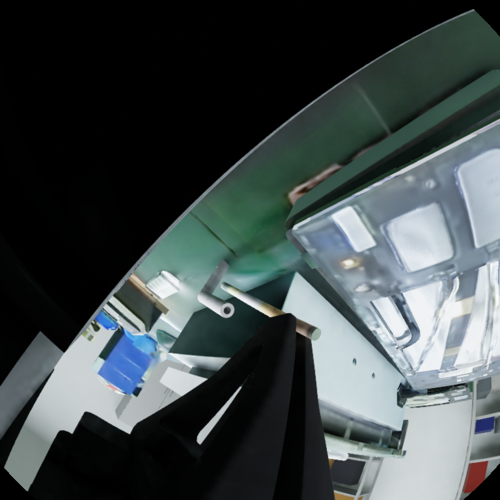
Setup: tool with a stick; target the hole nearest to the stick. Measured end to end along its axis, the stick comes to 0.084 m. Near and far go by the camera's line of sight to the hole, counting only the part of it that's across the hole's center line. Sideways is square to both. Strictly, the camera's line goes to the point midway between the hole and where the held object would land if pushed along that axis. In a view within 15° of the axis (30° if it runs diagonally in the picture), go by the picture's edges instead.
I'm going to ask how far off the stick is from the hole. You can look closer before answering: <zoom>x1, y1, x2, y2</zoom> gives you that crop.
<zoom>170, 220, 270, 320</zoom>
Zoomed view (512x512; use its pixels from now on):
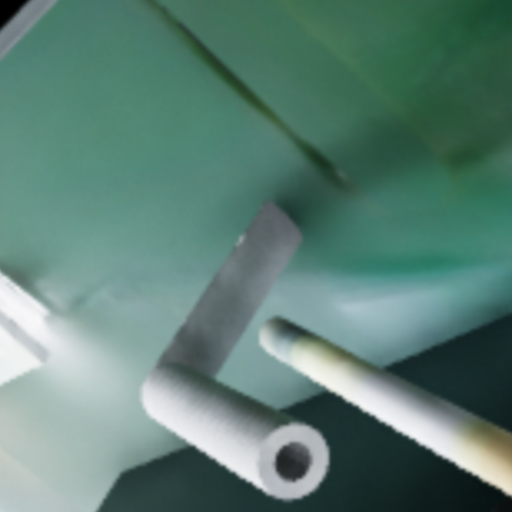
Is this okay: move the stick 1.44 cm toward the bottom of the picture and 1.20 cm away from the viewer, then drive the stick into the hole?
Not yet. Tilt the stick's rear end 4° toward the top of the picture, pivoting on its leading end. Then make that move, and push it straight in.
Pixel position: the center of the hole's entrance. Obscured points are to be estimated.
(293, 461)
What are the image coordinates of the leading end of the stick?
(276, 334)
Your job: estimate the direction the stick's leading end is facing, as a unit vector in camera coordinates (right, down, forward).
[-0.48, -0.07, 0.88]
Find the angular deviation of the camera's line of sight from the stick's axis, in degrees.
26°
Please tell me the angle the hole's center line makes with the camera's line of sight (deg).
30°
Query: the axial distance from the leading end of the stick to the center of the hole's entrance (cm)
0.34 cm
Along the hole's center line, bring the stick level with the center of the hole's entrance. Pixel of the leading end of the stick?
(265, 330)
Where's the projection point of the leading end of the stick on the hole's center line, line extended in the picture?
(304, 468)
